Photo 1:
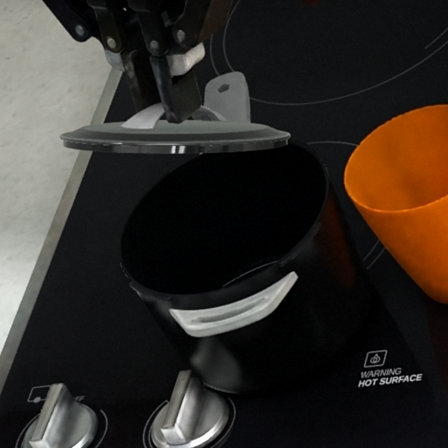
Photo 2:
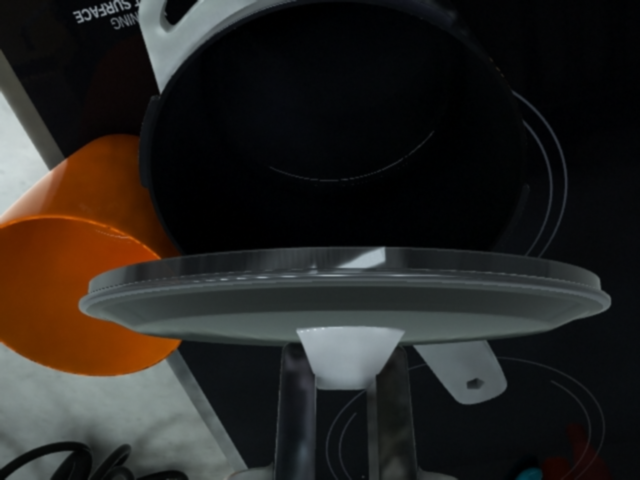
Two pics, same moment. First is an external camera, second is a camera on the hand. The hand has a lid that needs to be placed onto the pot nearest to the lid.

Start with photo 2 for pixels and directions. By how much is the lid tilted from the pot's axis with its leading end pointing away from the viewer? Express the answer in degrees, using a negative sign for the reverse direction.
-39

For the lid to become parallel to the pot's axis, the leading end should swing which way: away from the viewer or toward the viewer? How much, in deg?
39 deg away

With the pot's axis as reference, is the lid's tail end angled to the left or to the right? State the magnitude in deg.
1 deg left

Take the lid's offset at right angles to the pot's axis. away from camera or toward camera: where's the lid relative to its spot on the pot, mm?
toward camera, 6 mm

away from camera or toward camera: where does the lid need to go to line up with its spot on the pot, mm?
away from camera, 6 mm

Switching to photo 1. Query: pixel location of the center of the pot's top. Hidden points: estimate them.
[222, 215]

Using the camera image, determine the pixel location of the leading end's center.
[175, 144]

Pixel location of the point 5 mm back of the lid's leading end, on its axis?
[175, 134]

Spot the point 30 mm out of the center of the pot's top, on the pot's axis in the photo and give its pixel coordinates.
[200, 172]

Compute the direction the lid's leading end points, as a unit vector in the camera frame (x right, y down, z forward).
[0.00, 0.99, 0.11]

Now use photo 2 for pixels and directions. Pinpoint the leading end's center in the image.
[341, 296]

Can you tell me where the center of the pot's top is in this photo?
[335, 187]

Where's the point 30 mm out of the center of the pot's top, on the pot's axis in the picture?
[337, 249]

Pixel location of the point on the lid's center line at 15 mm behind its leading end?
[341, 362]

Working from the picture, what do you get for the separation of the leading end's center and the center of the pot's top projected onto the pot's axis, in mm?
55

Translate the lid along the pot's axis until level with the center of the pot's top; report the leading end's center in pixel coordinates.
[337, 170]

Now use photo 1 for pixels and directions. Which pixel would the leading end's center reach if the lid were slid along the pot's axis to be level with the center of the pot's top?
[216, 223]

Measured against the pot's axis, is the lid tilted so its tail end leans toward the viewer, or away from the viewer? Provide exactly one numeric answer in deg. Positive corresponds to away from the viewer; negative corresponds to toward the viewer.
+30
